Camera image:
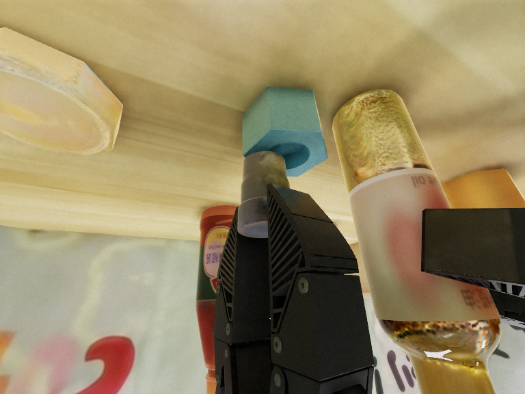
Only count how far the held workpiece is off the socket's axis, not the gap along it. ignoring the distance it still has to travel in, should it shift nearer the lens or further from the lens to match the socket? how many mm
nearer the lens, 3.3 mm

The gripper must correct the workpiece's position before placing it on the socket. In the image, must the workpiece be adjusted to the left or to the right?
To the right

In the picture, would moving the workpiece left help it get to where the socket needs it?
No

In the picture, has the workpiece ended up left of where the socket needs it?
Yes
